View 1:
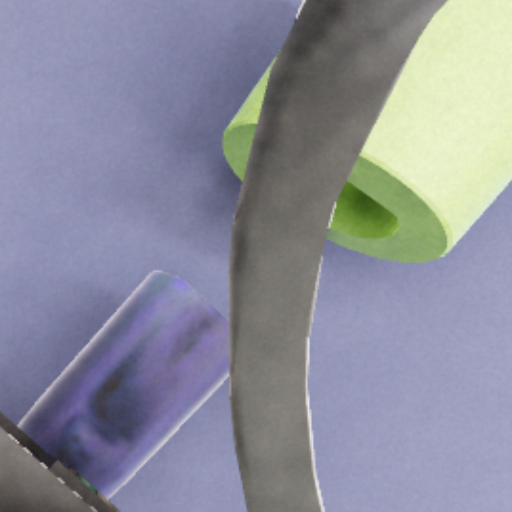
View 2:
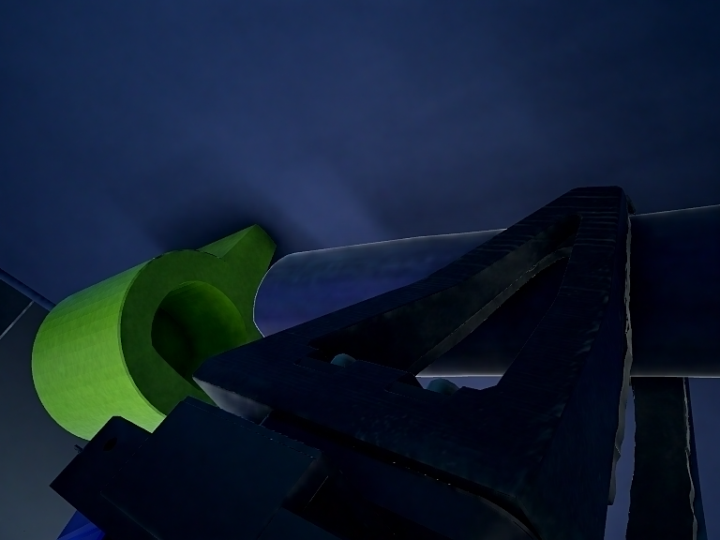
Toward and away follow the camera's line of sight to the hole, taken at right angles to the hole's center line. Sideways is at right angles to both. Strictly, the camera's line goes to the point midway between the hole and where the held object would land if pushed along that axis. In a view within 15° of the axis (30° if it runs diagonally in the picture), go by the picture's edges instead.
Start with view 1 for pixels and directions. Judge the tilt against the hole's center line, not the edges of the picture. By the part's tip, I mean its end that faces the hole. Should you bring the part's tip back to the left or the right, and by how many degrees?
The left, 6°
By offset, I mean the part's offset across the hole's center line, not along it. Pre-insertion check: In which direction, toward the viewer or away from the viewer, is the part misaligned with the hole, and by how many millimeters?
Away from the viewer, 4.6 mm
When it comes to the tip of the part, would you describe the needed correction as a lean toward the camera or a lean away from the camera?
Toward
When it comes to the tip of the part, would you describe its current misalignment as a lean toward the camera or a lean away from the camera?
Away
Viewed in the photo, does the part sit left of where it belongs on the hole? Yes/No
Yes
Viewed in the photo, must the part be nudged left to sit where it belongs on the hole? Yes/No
No
